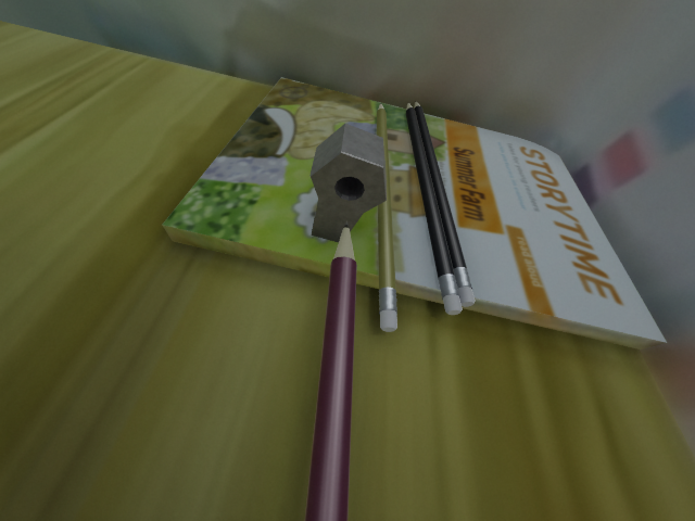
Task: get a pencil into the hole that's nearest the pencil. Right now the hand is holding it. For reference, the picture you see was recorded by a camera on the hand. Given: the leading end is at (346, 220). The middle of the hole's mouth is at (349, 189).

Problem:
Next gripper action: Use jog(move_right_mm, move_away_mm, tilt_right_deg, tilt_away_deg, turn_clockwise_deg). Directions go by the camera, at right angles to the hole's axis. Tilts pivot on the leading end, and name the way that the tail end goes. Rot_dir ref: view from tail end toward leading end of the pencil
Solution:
jog(-0.2, 3.7, -1, -1, 0)
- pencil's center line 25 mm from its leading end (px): (342, 288)
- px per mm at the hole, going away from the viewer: 2.1
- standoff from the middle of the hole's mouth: 20 mm
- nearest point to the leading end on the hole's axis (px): (345, 227)
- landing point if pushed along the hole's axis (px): (350, 181)
